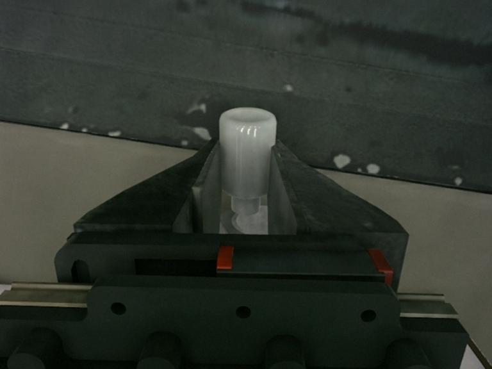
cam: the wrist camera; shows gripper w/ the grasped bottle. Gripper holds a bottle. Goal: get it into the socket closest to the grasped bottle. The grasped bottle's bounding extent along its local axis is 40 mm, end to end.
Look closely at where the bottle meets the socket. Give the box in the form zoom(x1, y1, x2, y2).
zoom(140, 90, 360, 310)
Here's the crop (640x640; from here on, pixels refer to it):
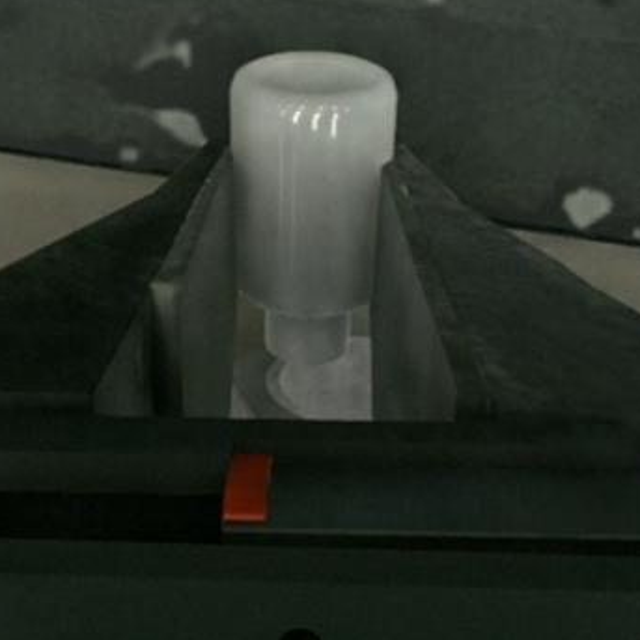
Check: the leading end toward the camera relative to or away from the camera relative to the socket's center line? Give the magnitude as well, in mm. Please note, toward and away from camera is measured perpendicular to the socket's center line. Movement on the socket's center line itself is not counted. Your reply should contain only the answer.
Toward, 2.0 mm
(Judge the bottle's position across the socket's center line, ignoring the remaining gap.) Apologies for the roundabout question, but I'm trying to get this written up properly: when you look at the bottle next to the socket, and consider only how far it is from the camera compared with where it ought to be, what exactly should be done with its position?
Move it farther from the camera
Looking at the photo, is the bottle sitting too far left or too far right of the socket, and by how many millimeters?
Too far left, 8.1 mm
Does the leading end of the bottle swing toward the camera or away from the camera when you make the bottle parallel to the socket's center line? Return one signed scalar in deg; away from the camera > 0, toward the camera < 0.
-6
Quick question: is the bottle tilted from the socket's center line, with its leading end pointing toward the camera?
No
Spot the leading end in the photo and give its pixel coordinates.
[307, 341]
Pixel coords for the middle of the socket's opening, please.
[362, 379]
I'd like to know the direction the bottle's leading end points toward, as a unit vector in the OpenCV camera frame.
[-0.02, 0.87, 0.50]
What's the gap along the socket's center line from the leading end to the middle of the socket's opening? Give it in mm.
7.0 mm
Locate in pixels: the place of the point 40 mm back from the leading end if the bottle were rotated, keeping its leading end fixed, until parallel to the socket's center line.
[312, 63]
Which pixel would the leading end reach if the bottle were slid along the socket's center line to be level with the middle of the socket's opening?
[306, 384]
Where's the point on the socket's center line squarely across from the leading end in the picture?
[364, 337]
